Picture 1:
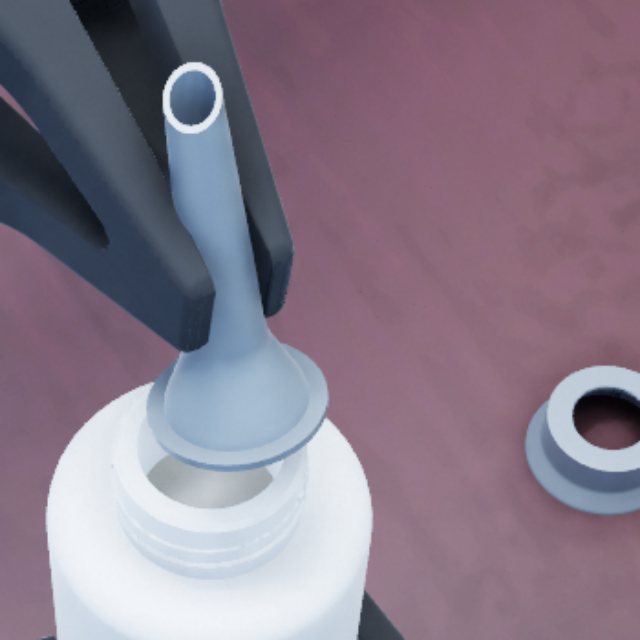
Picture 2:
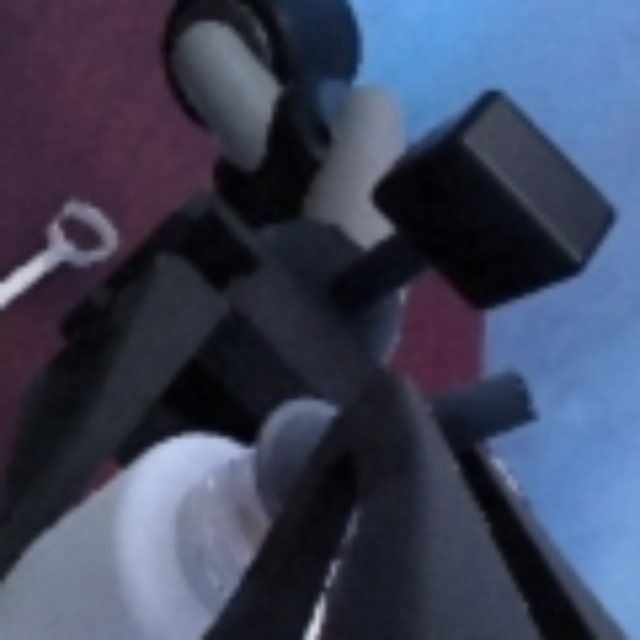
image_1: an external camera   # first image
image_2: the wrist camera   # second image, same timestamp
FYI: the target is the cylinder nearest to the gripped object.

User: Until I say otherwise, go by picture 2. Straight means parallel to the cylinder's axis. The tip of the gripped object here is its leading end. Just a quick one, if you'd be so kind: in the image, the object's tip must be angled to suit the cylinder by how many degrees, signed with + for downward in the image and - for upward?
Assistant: +7.6°

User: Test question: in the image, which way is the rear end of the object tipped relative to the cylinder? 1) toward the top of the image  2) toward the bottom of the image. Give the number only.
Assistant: 2

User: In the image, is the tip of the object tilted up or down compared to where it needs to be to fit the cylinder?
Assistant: up

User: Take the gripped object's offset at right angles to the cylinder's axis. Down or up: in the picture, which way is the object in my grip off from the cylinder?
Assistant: up

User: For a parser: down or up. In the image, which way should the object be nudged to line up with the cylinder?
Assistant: down

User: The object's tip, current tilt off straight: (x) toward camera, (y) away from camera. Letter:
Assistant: y

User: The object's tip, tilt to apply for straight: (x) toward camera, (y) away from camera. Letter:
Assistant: x
